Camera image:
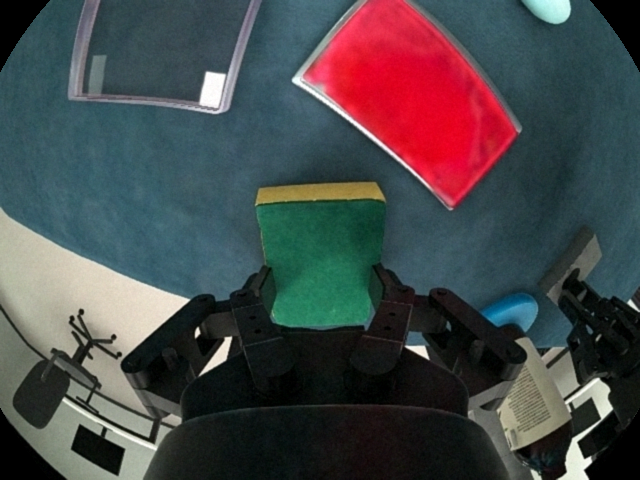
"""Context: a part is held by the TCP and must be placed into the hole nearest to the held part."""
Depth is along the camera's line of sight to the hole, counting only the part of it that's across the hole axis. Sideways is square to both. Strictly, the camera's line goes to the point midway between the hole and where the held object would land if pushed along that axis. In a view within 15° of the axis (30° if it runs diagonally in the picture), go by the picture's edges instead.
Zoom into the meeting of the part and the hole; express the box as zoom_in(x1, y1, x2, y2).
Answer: zoom_in(510, 240, 610, 340)
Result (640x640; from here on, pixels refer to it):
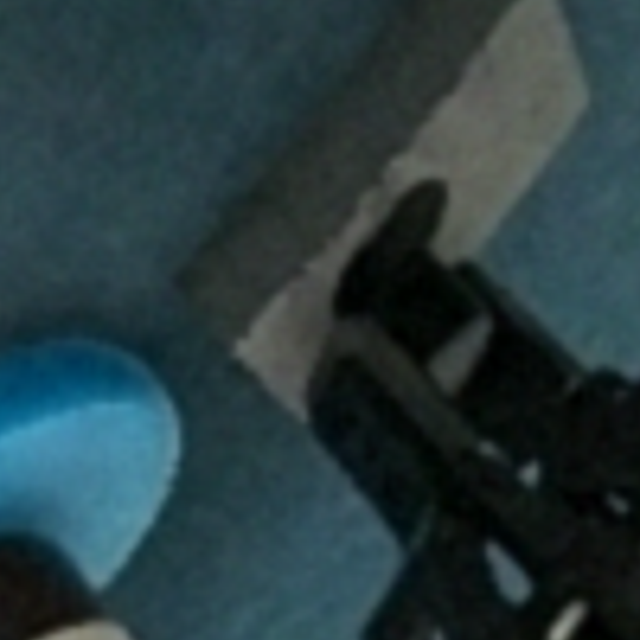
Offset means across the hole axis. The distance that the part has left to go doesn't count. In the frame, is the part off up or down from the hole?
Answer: down
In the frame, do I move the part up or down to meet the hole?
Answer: up
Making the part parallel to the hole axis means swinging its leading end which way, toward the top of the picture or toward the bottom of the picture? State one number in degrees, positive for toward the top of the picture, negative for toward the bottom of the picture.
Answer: +2
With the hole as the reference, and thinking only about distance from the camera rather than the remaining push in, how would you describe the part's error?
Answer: Further from the camera than the target
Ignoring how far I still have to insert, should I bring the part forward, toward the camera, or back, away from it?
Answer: I should bring it forward.
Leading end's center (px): (380, 311)
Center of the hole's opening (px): (390, 252)
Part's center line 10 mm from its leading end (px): (411, 346)
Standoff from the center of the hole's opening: 1.5 mm
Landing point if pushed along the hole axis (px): (376, 305)
